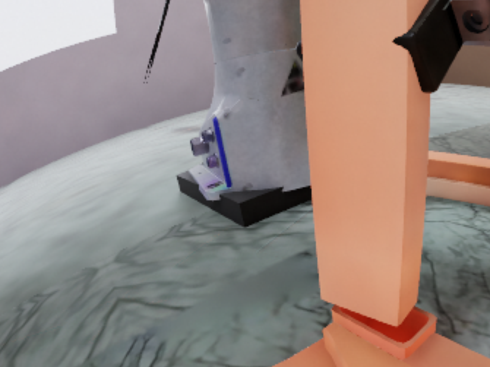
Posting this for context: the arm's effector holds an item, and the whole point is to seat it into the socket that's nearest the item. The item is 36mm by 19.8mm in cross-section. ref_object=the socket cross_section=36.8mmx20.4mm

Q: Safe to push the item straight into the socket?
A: Not yet. Tilt the item's rear end 2 degrees to the left, pivoting on its leading end. Roll it 11 degrees clockwise, as seen from its rear end. Move the item 5.7 mm to the right and 1.2 mm nearer to the camera. Then push it straight in.
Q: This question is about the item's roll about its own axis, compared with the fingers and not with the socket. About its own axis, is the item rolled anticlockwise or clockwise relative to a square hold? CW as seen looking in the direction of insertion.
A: anticlockwise
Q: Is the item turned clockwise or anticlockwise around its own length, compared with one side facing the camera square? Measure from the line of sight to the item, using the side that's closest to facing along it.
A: clockwise
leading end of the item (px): (369, 299)
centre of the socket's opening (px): (383, 313)
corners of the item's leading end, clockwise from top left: (319, 298), (345, 275), (418, 299), (398, 327)
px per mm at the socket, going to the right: 2.4
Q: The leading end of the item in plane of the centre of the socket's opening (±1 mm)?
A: no
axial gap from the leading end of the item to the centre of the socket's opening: 6.9 mm
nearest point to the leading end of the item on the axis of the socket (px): (382, 300)
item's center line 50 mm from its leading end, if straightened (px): (363, 182)
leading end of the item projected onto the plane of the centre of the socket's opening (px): (369, 312)
